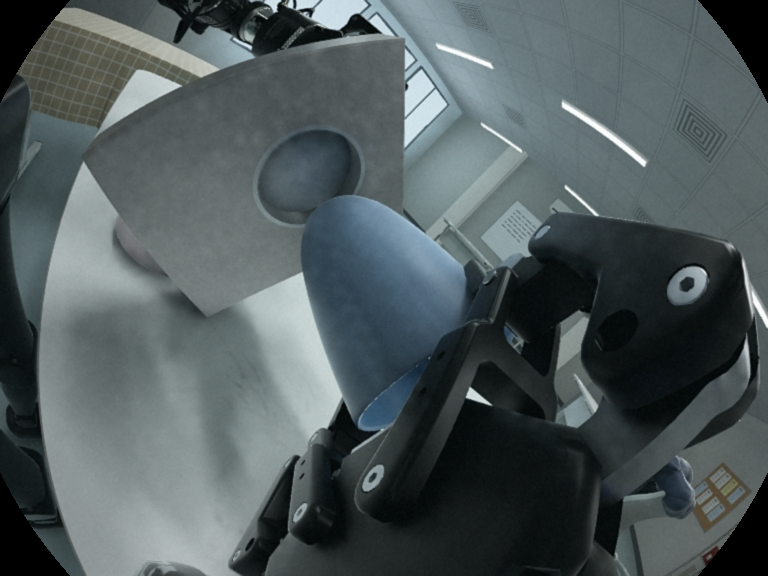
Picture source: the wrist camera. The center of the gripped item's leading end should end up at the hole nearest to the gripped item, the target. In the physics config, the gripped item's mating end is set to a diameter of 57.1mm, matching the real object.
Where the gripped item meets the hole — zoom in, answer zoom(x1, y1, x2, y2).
zoom(150, 70, 570, 490)
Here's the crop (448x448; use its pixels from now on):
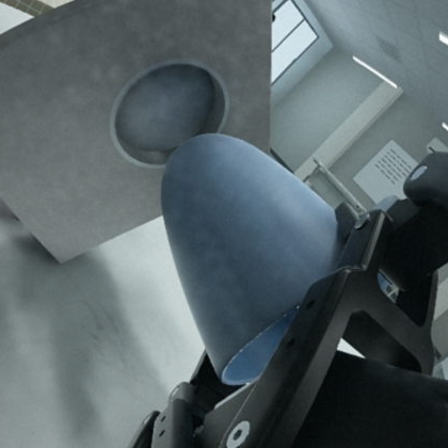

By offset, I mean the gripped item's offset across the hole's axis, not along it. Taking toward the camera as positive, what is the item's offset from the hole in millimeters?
-32 mm

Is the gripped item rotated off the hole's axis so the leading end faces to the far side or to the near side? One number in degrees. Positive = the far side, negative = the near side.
+5.0

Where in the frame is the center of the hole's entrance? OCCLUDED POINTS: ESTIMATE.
(172, 118)

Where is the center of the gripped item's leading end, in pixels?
(202, 169)

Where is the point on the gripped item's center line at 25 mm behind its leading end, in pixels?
(219, 195)

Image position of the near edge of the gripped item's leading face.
(184, 140)

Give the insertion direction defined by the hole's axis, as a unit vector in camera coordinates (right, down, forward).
[-0.48, -0.72, 0.50]

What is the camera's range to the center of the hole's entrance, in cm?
17.0 cm

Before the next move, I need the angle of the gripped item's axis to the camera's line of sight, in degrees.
40.6 degrees

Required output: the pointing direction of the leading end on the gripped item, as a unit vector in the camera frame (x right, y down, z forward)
[-0.46, -0.68, 0.57]

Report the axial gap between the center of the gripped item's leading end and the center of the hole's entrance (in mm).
14 mm

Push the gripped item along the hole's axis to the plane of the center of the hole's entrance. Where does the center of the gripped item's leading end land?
(194, 155)

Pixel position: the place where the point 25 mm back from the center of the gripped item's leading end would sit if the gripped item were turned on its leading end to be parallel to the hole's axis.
(221, 198)

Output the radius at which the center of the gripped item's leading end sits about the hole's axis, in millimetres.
32 mm
